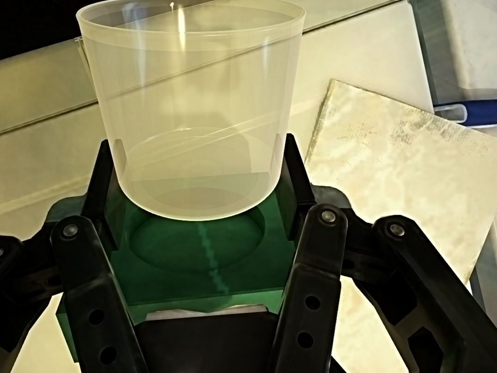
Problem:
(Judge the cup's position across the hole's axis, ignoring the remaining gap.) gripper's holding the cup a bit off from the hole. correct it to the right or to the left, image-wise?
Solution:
to the left

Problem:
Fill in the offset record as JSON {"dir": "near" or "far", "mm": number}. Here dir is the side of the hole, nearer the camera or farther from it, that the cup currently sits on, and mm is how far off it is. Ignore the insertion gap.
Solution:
{"dir": "near", "mm": 16.8}

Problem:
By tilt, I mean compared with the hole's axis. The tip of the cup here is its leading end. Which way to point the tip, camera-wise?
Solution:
Toward the camera.
